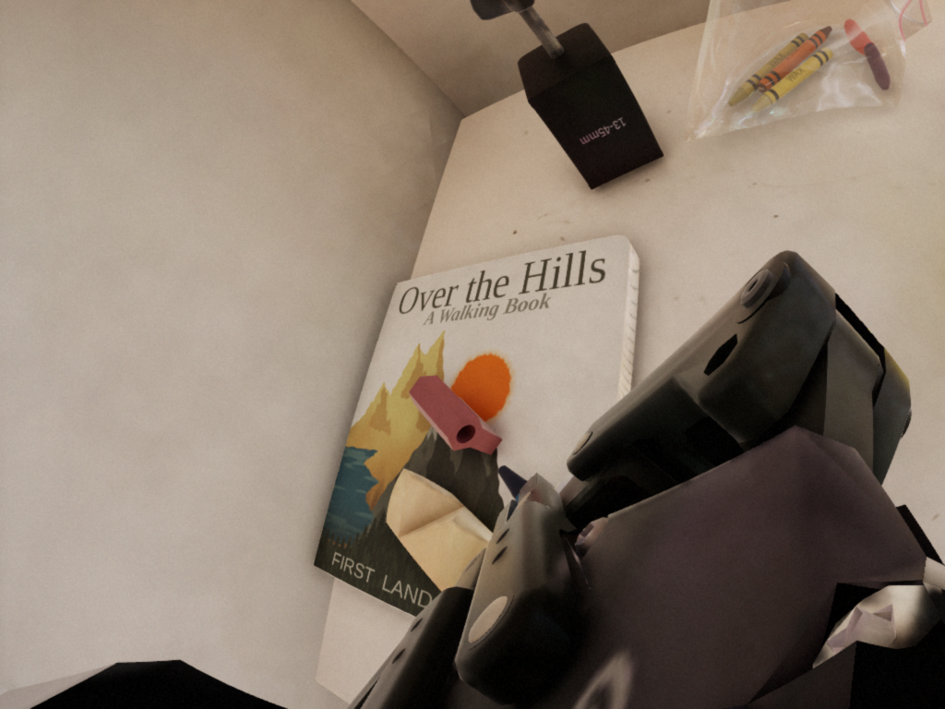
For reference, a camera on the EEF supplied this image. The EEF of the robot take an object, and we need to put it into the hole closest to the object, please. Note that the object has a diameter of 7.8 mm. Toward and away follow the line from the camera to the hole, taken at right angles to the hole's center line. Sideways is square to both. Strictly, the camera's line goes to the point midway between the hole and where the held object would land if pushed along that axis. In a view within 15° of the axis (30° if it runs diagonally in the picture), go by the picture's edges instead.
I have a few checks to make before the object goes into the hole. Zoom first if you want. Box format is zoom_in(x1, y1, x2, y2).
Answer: zoom_in(400, 360, 540, 500)
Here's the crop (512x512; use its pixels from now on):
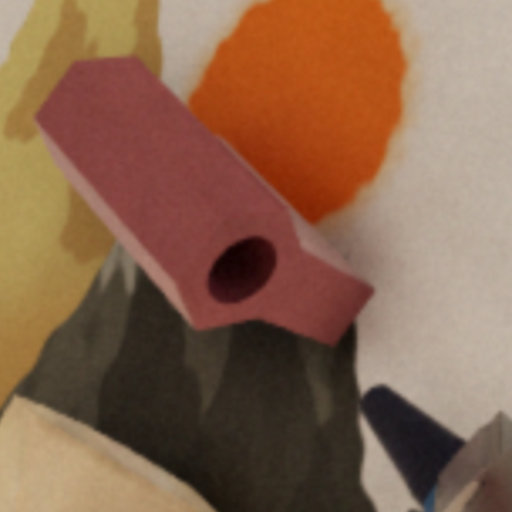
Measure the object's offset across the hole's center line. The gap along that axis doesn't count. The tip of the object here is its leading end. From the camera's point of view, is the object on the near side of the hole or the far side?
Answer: The near side.
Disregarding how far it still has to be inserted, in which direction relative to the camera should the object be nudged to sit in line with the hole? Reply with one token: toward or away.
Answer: away
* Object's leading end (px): (371,396)
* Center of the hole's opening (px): (242,270)
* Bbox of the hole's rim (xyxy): [207, 236, 277, 303]
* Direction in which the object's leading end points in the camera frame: [-0.56, -0.49, 0.67]
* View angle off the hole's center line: 49°
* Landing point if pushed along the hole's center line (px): (214,229)
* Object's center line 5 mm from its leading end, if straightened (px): (402,428)
